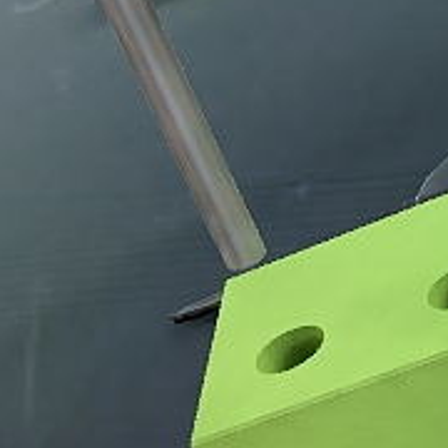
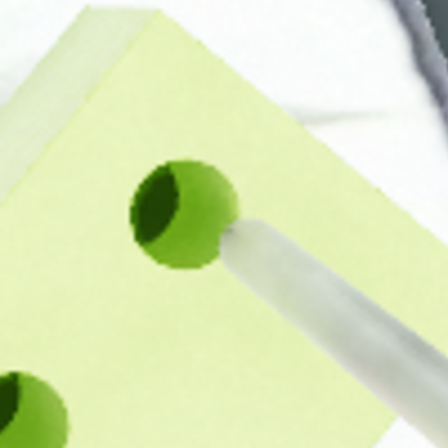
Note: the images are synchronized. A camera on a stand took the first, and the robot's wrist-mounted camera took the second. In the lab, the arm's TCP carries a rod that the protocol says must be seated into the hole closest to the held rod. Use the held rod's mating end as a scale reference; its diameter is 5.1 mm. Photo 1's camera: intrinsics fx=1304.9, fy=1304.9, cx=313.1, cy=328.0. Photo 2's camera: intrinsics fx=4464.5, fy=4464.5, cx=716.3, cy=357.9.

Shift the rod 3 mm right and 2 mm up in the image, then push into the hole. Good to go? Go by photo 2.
No. That move goes the wrong way. Swing the rod's back end 4° up in the image, pivoting on its leading end. Move the rod 3 mm left and 2 mm up in the image. Then push it straight in.
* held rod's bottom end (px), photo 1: (247, 259)
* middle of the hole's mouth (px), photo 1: (289, 349)
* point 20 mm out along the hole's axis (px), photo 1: (211, 213)
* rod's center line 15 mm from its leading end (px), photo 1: (195, 148)
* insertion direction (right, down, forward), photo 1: [0.43, 0.77, 0.47]
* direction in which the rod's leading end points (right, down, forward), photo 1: [0.36, 0.81, 0.46]
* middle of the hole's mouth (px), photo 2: (185, 214)
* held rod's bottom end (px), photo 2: (249, 248)
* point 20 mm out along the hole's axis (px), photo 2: (227, 227)
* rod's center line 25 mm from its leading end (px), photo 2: (301, 291)
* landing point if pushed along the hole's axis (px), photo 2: (225, 240)
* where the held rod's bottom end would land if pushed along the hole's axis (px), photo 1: (288, 333)
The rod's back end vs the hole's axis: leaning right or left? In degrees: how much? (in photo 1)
4° right
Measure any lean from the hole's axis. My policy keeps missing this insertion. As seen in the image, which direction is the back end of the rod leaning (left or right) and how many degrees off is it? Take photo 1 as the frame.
Right, 4 degrees
